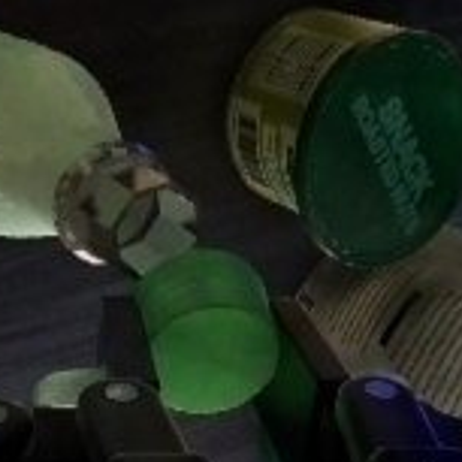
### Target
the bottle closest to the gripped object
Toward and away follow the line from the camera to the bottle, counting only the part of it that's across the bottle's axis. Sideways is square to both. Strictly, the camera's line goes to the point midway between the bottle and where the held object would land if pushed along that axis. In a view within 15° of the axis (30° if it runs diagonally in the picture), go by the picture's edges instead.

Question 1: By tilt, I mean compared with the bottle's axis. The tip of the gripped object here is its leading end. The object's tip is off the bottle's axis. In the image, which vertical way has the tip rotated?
Up
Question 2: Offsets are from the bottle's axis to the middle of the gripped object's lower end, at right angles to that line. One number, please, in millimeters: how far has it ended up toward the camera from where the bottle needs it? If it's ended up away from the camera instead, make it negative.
-12.5 mm
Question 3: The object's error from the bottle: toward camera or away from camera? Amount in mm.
Away from camera, 12.5 mm.
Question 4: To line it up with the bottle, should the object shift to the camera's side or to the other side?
the camera's side
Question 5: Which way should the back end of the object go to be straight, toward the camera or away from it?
Away from the camera, by 10°.
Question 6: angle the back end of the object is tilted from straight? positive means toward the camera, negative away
+10°
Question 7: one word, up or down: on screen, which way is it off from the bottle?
down
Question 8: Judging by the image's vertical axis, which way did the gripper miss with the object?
Down
